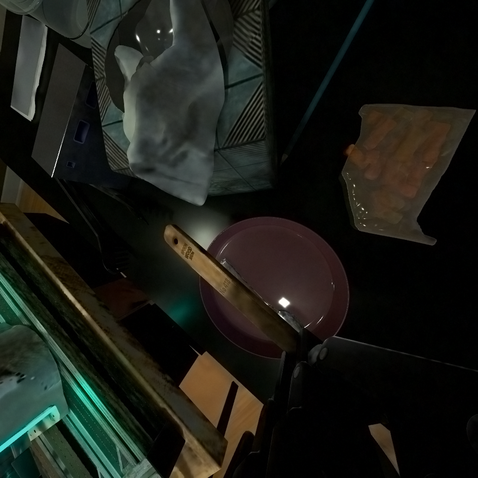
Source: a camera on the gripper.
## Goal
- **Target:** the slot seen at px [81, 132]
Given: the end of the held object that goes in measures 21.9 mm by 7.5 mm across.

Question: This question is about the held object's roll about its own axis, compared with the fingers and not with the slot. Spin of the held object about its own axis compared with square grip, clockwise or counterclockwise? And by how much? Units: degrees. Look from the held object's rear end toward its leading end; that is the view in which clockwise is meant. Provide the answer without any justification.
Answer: 10° counterclockwise

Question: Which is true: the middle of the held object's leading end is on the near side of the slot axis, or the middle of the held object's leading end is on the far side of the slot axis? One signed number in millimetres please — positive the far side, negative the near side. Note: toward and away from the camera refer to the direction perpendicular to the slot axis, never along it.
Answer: 12.6

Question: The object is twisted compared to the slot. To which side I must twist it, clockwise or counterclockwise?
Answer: Clockwise

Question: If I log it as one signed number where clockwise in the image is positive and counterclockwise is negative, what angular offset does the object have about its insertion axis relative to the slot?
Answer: -9°

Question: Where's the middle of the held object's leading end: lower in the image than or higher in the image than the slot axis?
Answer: lower

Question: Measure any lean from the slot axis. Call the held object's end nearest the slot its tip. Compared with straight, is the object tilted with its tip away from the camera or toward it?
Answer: It's tilted with its tip away from the camera.

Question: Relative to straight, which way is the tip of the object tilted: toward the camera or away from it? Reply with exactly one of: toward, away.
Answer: away

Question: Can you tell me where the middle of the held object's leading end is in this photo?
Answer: [167, 229]

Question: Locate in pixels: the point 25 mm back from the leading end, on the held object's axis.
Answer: [181, 242]

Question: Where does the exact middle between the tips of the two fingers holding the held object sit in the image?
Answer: [306, 351]

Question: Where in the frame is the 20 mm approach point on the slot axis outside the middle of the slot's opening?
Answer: [92, 141]

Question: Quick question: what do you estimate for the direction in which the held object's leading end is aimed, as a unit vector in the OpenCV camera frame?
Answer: [-0.74, -0.54, 0.39]

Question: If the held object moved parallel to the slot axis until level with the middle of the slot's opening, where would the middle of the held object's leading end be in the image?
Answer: [80, 149]
